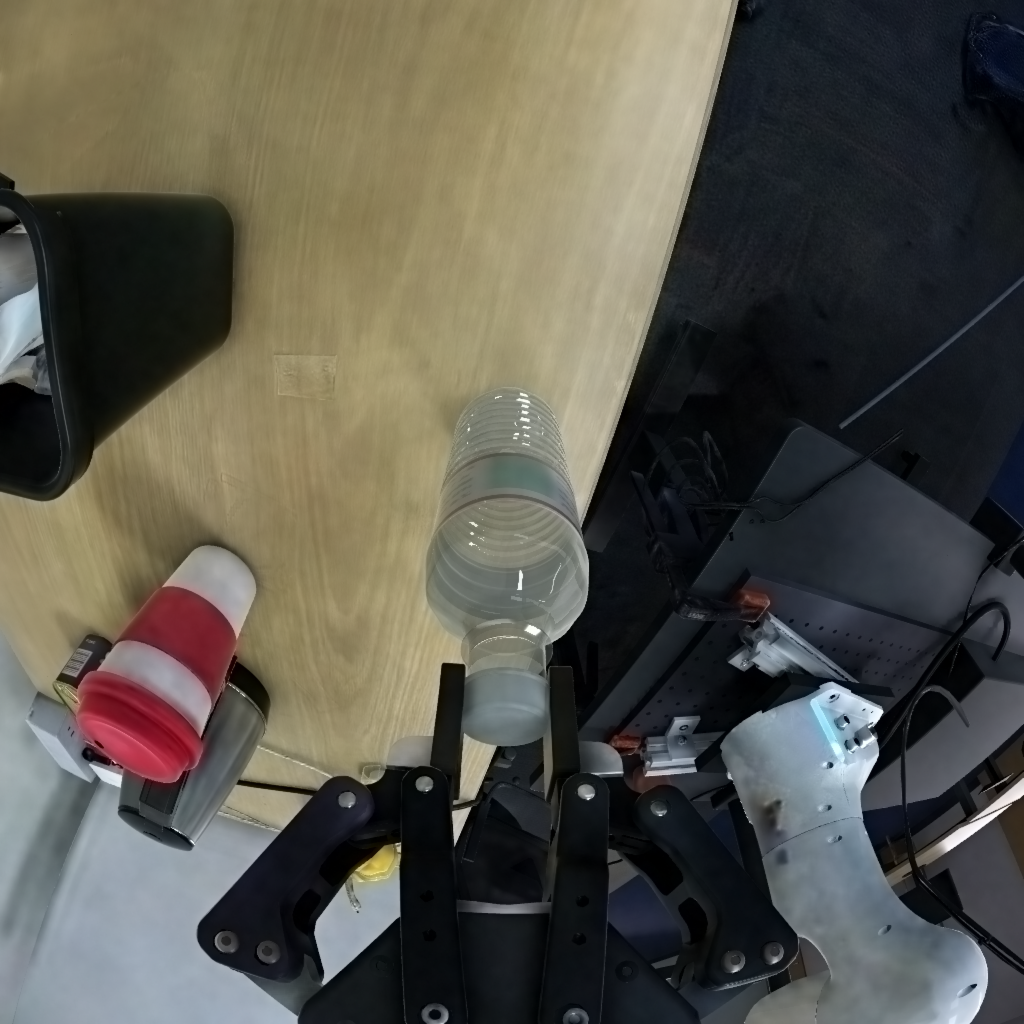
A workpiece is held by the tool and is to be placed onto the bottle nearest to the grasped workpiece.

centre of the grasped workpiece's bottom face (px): (505, 693)
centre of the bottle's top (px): (506, 661)
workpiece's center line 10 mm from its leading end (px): (504, 721)
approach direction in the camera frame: [0.00, -0.54, 0.84]
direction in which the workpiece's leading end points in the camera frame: [0.01, -0.61, 0.79]
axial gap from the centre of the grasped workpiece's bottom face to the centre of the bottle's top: 13 mm

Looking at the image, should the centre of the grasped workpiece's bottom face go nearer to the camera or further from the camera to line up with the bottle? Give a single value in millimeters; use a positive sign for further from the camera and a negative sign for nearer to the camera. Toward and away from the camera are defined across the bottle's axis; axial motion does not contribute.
0

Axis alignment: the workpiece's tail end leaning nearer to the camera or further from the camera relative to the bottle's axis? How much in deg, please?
4 degrees further

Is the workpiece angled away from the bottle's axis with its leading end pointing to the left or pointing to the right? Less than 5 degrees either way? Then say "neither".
neither
